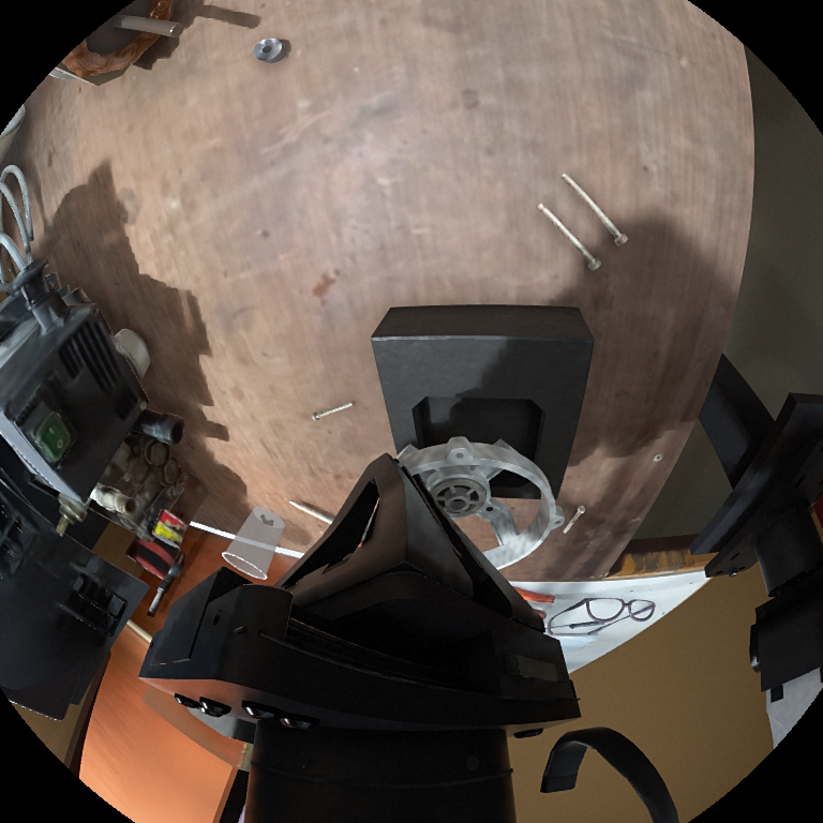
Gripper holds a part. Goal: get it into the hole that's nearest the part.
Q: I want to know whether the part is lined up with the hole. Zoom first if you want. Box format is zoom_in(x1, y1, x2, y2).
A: zoom_in(310, 330, 640, 660)
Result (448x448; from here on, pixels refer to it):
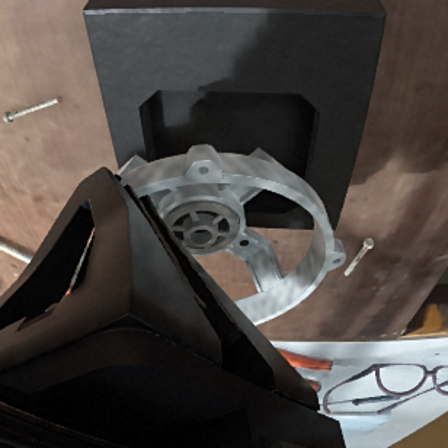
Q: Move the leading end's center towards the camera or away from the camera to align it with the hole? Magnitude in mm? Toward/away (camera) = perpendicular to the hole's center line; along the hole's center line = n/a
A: Towards, 4.2 mm
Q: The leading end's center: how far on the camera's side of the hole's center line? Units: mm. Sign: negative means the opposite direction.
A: -4.2
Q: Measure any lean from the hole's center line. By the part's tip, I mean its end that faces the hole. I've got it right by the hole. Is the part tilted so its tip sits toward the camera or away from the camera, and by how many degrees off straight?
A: Tip away from the camera, 6.6°
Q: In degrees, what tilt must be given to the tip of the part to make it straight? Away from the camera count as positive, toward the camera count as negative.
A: -6.6°
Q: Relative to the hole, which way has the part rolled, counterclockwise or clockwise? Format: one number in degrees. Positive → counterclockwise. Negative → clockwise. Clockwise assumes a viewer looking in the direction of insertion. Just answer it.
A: -1.3
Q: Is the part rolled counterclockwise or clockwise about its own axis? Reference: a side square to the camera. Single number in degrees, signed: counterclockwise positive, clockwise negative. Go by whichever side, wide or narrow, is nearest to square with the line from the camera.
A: -2.6
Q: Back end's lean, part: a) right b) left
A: a
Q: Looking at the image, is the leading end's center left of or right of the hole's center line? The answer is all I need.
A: Left
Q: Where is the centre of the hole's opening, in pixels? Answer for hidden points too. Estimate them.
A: (228, 159)
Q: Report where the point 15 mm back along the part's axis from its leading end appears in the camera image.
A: (201, 241)
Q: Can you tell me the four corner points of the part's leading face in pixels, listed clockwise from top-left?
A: (110, 154), (283, 144), (268, 253), (129, 261)
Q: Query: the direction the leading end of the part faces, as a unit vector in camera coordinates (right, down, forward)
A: [0.04, -0.56, 0.83]
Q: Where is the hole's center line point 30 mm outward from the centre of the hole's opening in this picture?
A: (222, 218)
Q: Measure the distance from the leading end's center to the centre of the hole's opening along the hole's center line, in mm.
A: 24.6 mm
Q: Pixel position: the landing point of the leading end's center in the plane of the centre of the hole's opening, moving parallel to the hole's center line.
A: (206, 163)
